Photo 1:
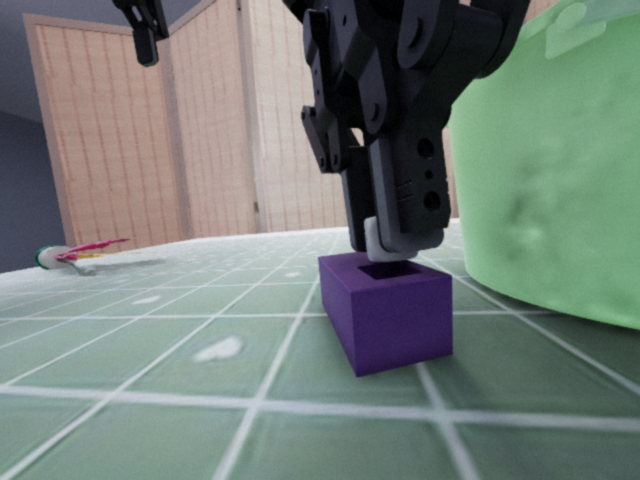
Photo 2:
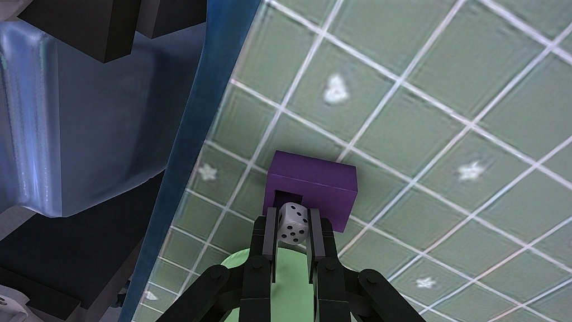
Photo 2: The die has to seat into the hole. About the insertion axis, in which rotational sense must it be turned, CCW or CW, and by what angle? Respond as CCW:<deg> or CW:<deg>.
CCW:17
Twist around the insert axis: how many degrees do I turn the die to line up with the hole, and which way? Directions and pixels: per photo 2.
17°, counterclockwise
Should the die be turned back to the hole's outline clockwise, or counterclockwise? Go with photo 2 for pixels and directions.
counterclockwise
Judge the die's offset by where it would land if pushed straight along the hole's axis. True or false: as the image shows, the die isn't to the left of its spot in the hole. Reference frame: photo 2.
True
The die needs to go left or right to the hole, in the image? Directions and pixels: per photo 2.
Left
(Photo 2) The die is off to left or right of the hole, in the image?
Right
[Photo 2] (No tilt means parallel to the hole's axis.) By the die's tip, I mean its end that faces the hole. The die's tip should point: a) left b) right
b
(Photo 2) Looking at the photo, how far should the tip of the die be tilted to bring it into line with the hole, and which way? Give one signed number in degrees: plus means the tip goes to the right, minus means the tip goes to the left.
8°
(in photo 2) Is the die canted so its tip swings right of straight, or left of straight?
Left
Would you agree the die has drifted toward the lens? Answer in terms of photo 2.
No
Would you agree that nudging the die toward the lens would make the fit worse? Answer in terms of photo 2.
No
